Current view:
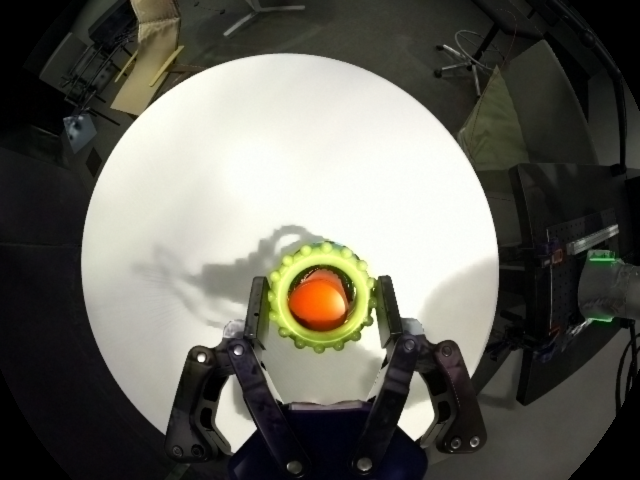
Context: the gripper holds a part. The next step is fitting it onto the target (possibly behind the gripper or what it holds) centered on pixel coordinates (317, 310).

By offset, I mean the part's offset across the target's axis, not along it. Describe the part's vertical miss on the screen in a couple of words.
Too far up

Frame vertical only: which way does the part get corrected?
Toward the bottom

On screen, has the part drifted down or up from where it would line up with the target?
Up

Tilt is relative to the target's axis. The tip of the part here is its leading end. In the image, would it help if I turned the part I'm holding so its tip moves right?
Yes

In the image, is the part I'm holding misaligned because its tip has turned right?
No

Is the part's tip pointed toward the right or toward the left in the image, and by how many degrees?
Toward the left, 5°

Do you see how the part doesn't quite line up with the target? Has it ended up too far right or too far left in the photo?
It's ended up too far right.
